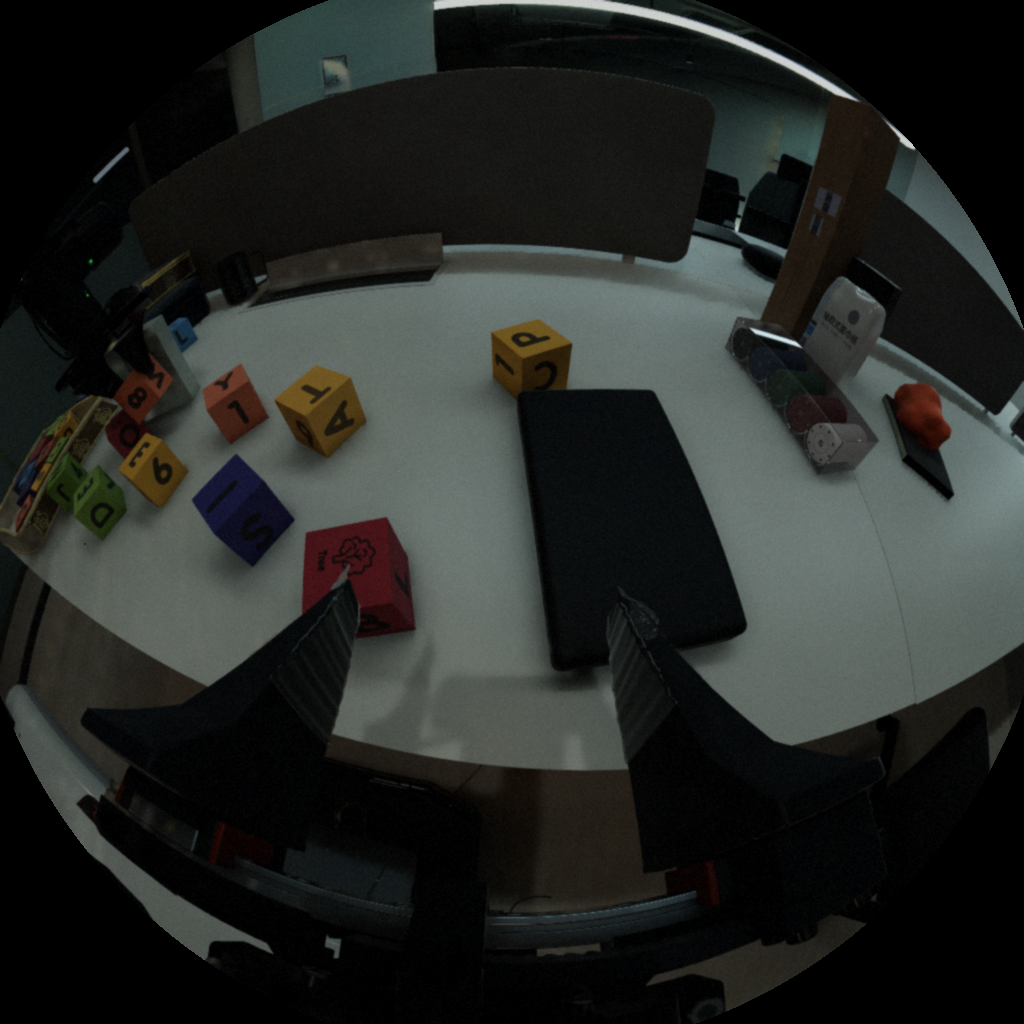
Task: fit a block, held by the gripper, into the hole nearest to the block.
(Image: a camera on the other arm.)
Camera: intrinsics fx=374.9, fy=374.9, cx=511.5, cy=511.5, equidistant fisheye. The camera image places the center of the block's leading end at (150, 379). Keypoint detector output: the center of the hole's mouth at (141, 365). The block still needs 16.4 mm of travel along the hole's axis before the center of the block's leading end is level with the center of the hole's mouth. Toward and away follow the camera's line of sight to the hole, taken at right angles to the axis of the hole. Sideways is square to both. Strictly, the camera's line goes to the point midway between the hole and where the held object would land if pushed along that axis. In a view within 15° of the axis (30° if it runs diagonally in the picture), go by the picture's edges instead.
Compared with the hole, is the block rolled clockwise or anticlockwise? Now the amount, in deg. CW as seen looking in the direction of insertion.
19° anticlockwise

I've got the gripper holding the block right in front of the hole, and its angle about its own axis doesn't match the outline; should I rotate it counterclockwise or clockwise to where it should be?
Rotate it 19° clockwise.

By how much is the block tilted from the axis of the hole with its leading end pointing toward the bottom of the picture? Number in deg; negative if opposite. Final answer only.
4

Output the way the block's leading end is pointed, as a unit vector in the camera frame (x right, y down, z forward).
[-0.39, -0.69, 0.61]

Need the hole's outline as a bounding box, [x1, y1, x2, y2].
[120, 342, 163, 386]

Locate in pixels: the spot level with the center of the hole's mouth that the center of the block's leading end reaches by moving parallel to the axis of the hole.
(155, 371)

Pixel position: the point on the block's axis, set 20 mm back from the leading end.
(144, 386)

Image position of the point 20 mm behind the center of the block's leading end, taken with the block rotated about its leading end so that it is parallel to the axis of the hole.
(144, 389)

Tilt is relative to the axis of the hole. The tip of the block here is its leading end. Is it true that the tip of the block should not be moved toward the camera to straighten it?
No

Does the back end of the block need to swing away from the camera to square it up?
Yes

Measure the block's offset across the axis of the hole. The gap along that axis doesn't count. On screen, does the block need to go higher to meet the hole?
Yes

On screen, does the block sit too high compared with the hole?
No

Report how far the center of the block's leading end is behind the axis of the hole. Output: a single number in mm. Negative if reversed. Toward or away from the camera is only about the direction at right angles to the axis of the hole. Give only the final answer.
-9

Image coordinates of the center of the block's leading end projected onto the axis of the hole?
(135, 373)

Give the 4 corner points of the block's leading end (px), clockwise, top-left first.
(149, 352), (174, 379), (152, 404), (128, 379)
